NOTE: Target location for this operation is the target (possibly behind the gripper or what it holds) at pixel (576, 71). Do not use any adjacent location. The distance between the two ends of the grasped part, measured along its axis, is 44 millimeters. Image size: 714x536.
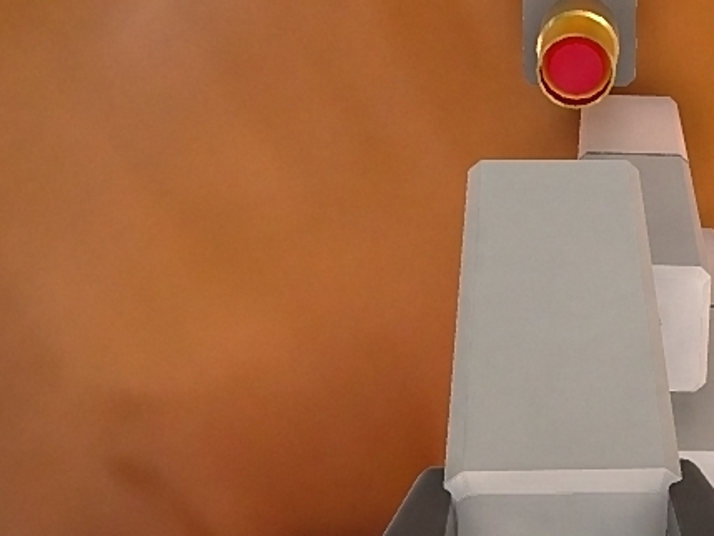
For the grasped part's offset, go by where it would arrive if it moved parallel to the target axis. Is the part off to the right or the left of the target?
It's off to the left.
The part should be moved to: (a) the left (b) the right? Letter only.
b
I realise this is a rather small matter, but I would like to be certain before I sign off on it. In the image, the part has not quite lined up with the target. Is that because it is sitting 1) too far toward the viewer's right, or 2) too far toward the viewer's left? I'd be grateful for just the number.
2
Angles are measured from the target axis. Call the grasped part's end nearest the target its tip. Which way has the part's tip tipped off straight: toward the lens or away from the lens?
Toward the lens, by 16°.
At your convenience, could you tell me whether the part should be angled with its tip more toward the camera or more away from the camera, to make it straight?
Away
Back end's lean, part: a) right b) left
a
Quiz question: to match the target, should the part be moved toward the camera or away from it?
Toward it
